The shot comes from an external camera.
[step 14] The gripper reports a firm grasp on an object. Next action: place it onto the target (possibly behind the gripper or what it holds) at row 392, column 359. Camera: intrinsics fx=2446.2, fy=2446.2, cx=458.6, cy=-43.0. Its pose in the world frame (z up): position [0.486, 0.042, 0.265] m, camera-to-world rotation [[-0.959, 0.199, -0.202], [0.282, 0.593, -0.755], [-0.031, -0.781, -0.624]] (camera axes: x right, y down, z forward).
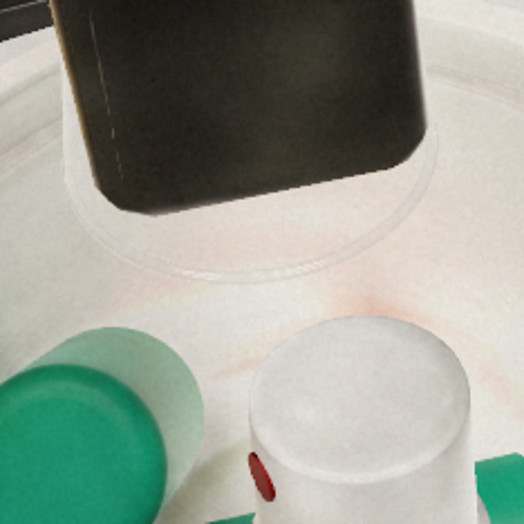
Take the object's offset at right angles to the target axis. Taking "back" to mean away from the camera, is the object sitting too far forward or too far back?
too far back
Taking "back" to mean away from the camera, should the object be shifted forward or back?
forward
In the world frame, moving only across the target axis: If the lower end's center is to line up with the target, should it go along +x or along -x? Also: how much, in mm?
-x, 5.7 mm
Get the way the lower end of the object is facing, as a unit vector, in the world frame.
[0.01, 0.01, -1.00]
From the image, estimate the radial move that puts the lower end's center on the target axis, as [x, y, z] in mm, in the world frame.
[-5.7, 4.1, 0.0]
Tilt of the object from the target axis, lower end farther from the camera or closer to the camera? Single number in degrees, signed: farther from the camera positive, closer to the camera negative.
-0.8
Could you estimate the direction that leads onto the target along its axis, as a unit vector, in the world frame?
[0.00, 0.00, -1.00]
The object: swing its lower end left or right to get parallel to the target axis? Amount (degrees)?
Right, 0.7°
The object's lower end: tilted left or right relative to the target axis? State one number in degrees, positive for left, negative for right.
+0.7
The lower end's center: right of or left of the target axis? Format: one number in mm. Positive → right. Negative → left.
-6.3
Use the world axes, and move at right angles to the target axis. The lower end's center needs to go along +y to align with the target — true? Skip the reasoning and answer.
Yes
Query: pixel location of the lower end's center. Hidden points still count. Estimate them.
(251, 153)
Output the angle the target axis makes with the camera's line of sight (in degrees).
41.5°
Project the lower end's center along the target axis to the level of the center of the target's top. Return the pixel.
(276, 372)
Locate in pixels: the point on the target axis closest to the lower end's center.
(340, 172)
